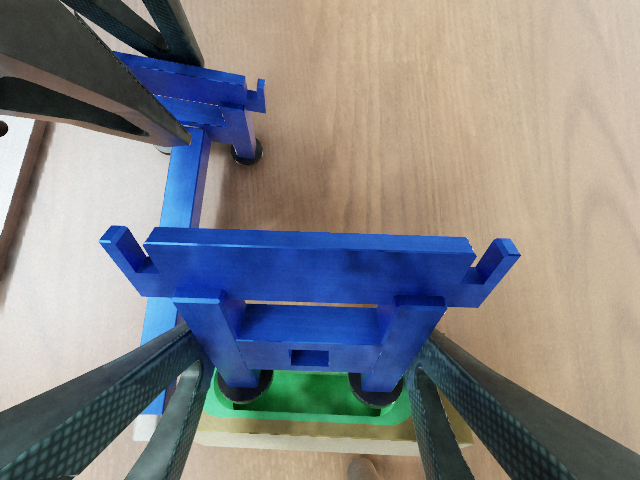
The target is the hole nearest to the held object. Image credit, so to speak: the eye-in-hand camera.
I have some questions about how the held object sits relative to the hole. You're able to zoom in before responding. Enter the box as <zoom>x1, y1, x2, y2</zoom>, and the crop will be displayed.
<zoom>180, 140, 520, 480</zoom>
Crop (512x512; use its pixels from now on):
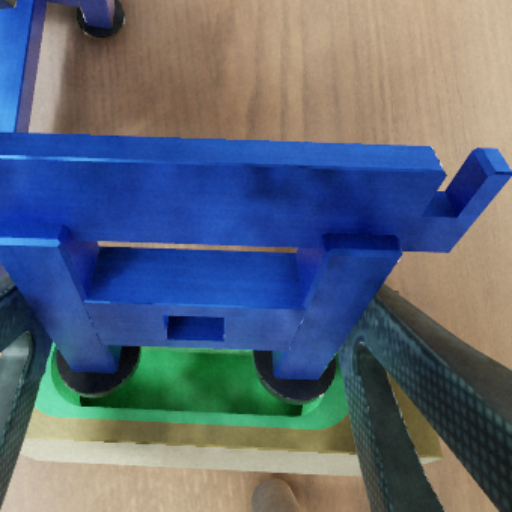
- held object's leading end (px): x=196, y=355
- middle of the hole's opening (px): x=190, y=359
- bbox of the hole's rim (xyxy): [51, 310, 327, 416]
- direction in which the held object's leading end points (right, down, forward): [-0.02, 0.70, 0.71]
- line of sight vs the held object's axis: 18 degrees
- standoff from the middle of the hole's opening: 4.0 mm
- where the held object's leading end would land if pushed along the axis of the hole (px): x=196, y=360
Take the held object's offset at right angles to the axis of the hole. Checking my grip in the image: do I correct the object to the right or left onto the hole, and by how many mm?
Left, 1.8 mm
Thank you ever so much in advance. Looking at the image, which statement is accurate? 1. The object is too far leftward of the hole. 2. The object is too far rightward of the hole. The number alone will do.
2
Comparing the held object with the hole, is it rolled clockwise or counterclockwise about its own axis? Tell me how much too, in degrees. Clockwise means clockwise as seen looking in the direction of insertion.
counterclockwise, 1 degree
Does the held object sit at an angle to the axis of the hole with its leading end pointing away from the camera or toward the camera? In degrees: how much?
toward, 3 degrees
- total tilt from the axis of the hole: 3 degrees
